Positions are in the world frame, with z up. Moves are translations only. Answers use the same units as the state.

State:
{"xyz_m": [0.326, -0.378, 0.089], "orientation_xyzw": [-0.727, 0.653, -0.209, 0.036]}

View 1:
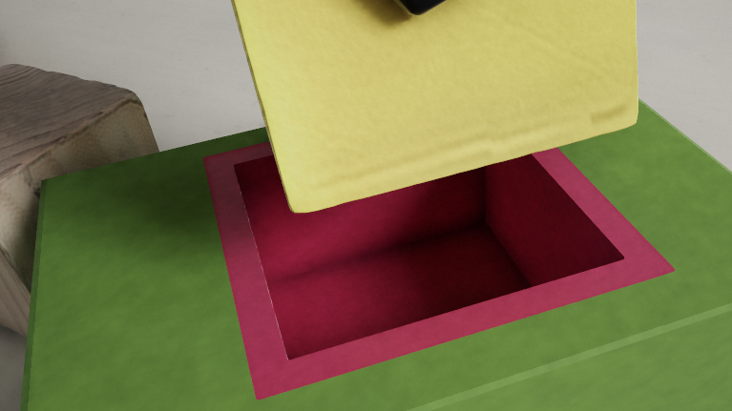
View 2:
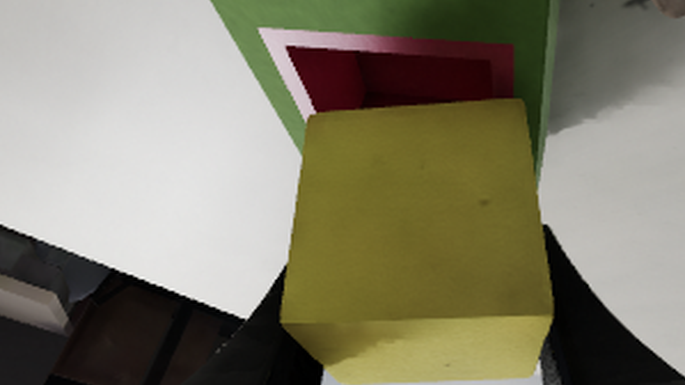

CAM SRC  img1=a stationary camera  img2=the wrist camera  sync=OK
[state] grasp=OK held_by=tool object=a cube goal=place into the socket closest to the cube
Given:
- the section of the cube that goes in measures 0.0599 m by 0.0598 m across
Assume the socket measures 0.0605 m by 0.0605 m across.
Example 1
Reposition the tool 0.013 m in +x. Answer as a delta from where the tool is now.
[0.013, 0.000, 0.000]
